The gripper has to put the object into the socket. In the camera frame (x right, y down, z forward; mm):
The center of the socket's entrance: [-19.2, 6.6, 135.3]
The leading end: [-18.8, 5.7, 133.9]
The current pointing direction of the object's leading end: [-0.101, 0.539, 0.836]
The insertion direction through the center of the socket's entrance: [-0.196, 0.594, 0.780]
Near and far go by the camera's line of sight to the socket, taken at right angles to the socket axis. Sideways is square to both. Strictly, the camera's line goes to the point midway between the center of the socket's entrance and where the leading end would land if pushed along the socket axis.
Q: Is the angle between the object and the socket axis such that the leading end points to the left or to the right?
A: Right

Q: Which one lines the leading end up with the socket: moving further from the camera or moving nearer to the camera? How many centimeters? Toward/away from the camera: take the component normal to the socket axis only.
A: 0.0 cm

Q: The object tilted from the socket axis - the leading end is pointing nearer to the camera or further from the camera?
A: Further
